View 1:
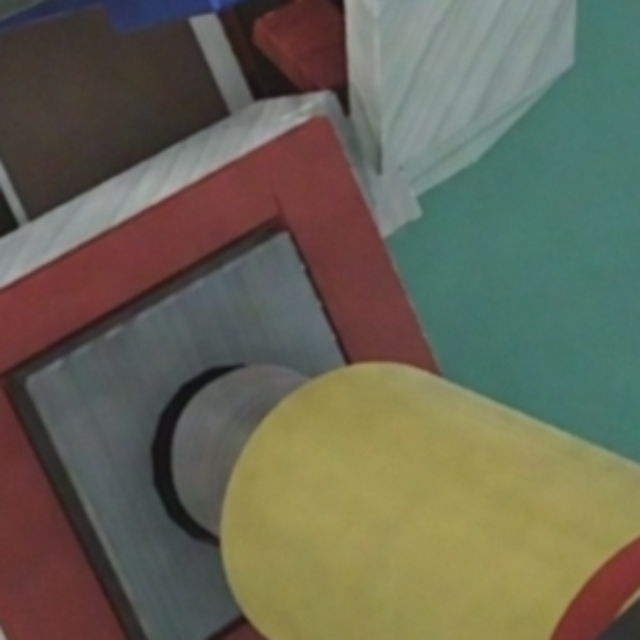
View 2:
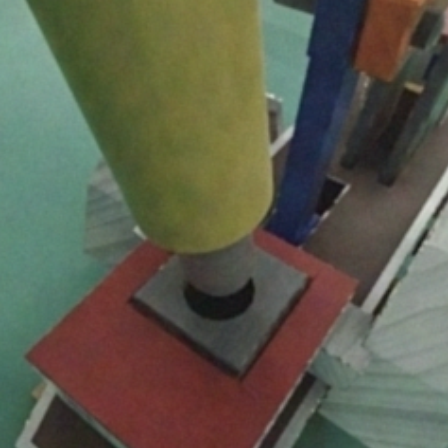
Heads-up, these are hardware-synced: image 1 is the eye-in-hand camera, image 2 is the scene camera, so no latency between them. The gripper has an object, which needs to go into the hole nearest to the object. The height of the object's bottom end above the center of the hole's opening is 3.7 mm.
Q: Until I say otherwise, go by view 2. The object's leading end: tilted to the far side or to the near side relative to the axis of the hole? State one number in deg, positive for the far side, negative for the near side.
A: 2

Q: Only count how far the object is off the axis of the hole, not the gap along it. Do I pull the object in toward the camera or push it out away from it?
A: Pull it in toward the camera, 1.9 mm.

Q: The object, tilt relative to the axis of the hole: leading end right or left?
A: Right
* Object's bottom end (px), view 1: (240, 443)
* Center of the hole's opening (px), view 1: (233, 456)
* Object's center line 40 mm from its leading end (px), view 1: (496, 588)
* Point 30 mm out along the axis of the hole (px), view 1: (440, 479)
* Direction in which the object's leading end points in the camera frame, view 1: [-0.52, -0.17, 0.84]
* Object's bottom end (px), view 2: (221, 270)
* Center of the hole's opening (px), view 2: (218, 288)
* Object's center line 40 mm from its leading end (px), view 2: (171, 86)
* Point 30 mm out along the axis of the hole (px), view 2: (227, 176)
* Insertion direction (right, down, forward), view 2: [0.02, 0.56, 0.83]
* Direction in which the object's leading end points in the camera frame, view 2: [0.22, 0.54, 0.81]
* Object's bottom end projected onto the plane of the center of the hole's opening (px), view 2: (221, 281)
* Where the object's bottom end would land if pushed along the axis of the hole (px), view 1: (217, 441)
